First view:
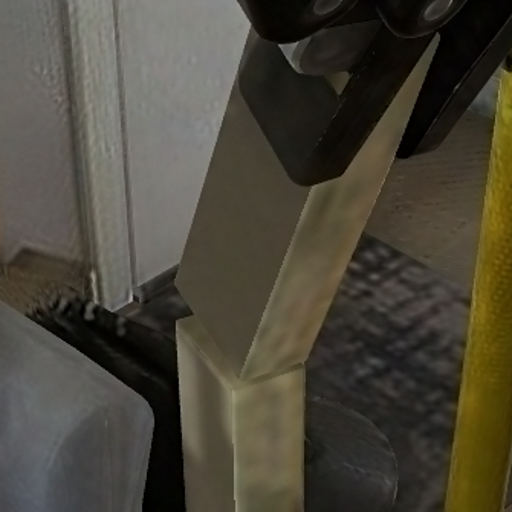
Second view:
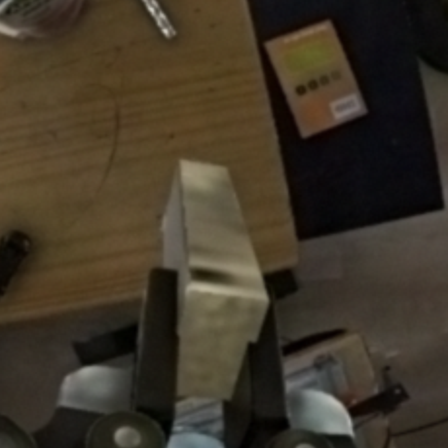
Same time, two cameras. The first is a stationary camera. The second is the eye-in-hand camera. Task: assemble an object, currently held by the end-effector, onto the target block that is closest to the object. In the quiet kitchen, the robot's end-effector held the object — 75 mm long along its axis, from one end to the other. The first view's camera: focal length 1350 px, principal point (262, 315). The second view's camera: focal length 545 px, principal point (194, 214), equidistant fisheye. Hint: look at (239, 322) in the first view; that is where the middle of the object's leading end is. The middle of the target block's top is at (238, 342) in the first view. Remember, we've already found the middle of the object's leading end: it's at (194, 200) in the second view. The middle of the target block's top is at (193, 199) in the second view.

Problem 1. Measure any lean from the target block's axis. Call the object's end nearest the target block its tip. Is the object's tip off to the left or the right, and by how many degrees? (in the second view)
The left, 2°

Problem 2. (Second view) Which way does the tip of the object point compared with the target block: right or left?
Left

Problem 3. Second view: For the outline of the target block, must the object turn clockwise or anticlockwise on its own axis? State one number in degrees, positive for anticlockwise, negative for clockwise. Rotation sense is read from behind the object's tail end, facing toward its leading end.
-5

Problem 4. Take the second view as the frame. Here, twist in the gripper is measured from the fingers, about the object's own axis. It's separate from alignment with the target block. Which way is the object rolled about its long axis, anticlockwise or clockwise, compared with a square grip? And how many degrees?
clockwise, 1°

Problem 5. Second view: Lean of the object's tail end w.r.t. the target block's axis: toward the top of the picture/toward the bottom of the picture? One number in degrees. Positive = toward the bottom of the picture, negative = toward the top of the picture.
19
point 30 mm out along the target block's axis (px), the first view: (235, 204)
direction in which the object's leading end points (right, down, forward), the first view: [-0.25, 0.64, 0.72]
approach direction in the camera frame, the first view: [0.01, 0.81, 0.59]
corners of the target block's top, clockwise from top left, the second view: (181, 154), (227, 167), (205, 243), (159, 230)
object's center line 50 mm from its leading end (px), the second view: (205, 284)
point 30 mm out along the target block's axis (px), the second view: (194, 205)
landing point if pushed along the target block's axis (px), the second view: (194, 199)
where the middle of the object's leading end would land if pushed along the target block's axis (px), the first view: (239, 342)

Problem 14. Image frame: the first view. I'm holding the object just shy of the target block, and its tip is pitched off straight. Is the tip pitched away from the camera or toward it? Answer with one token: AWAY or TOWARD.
AWAY

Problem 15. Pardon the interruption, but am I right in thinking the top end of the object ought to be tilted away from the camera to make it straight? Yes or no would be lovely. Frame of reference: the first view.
Yes
